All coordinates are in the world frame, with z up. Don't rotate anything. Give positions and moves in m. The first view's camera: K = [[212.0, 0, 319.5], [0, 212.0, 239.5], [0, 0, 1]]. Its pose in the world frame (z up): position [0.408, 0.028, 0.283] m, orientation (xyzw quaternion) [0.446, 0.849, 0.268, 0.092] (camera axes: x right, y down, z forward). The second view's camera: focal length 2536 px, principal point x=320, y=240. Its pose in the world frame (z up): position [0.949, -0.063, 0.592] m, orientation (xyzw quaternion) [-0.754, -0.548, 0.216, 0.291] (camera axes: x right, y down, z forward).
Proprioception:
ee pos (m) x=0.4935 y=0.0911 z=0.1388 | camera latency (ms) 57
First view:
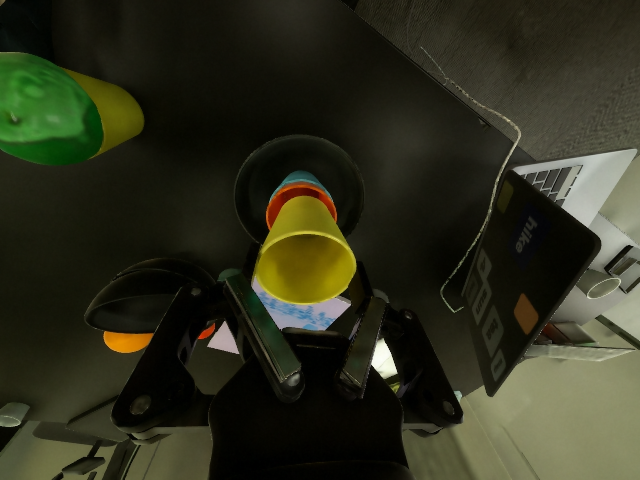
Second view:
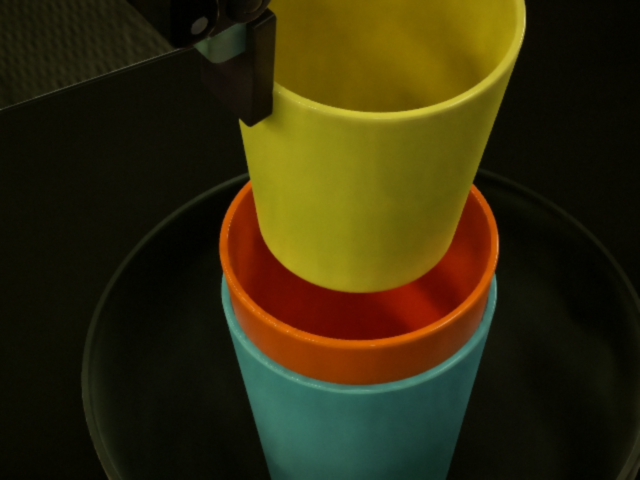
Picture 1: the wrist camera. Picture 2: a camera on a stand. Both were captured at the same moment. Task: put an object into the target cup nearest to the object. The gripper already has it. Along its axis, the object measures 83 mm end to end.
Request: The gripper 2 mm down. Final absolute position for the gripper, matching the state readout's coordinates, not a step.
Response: x=0.4935 y=0.0911 z=0.1368

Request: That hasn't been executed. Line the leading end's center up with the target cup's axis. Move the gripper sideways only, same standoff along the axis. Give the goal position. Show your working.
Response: Now at x=0.4935 y=0.0911 z=0.1388
Move by x=0.0043 y=-0.0006 z=0.0000
x: 0.4935 + 0.0043 = 0.4978
y: 0.0911 - 0.0006 = 0.0905
z: 0.1388 + 0.0000 = 0.1388
Answer: x=0.4978 y=0.0905 z=0.1388
